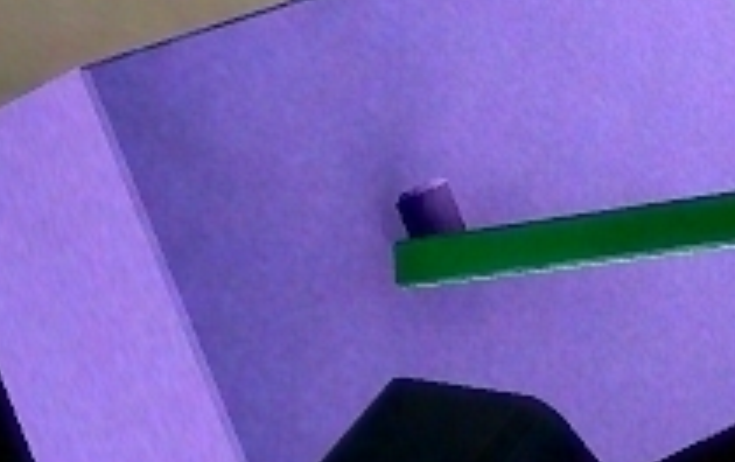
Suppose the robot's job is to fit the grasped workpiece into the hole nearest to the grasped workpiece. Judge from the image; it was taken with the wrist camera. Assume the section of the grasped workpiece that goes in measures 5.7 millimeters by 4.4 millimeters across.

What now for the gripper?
Tilt the grasped workpiece's tail end 8 degrees up in the image, pivoting on its leading end. Twist it 19 degrees counterclockwise, as seen from its tail end. Shift the grasped workpiece 3 mm up in the image and 9 mm away from the camera. Then slide it straight in.
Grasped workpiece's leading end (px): (407, 263)
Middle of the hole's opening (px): (434, 224)
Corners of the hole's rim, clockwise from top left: (393, 198), (444, 174), (475, 249), (424, 275)
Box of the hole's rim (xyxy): [393, 174, 475, 275]
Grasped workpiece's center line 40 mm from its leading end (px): (644, 231)
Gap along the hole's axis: 3 mm
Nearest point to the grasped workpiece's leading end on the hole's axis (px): (449, 218)
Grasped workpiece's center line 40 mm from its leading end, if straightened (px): (637, 179)
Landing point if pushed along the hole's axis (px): (392, 269)
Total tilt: 8 degrees
